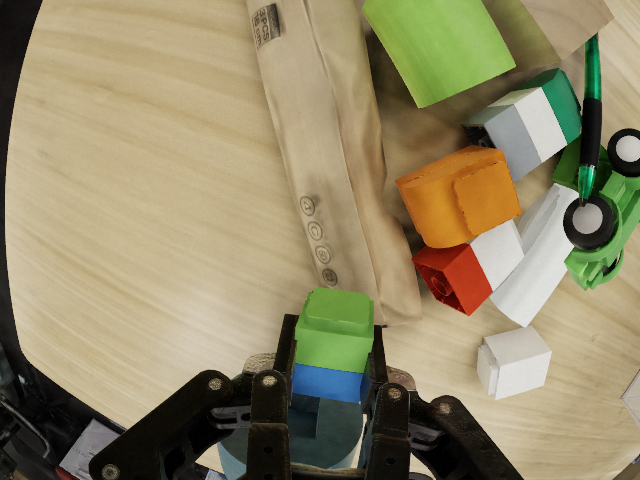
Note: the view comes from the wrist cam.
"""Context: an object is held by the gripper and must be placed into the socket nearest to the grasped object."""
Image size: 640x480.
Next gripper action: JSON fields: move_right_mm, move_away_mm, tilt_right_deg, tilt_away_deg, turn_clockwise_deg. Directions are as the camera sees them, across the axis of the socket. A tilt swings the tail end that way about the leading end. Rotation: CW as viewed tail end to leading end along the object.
{"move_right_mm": -19.3, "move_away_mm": -6.7, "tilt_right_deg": 1, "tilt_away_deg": 0, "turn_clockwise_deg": -5}

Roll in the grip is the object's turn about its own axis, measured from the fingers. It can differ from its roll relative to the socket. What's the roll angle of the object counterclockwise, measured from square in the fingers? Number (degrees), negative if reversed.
-5

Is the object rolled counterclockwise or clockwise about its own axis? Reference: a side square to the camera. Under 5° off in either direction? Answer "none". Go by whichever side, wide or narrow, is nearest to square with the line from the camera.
none
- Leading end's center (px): [329, 376]
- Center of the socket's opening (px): [288, 411]
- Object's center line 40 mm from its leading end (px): [338, 309]
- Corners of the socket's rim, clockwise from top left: [263, 386], [320, 393], [316, 438], [251, 429]
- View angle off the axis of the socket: 40°
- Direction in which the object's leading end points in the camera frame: [-0.08, 0.94, 0.33]
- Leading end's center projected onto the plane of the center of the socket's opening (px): [324, 406]
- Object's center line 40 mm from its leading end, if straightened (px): [339, 309]
